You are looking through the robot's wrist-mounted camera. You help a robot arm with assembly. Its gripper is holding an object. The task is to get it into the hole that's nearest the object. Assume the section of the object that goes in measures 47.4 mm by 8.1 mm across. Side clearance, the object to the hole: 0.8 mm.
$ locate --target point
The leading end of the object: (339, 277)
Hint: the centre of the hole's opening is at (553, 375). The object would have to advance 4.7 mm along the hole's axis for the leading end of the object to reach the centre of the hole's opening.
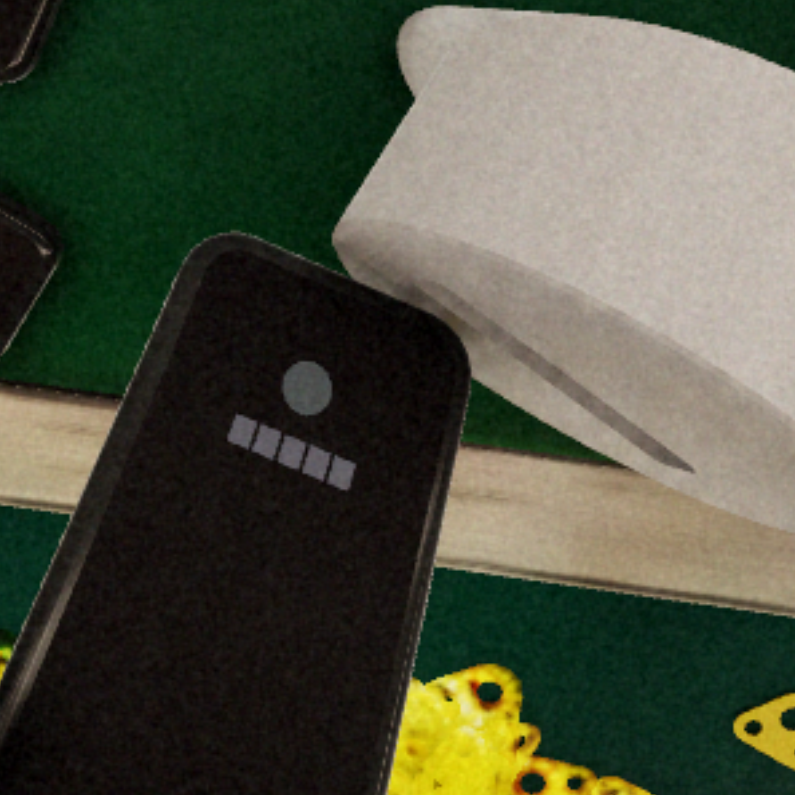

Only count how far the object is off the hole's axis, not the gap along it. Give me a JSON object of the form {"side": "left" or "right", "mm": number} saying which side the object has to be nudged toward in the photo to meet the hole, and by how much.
{"side": "right", "mm": 33.8}

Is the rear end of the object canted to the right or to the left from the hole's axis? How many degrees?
Right, 14°

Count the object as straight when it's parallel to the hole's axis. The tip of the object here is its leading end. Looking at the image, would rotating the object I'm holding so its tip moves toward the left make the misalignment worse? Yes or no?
Yes

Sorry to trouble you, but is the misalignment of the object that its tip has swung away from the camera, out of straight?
Yes

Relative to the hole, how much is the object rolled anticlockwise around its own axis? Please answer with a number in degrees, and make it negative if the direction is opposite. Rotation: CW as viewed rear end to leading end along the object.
6

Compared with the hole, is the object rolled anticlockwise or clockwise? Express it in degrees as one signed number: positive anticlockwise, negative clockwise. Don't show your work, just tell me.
6
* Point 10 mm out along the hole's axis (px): (523, 437)
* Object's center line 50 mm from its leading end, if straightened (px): (149, 587)
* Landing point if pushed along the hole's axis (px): (354, 252)
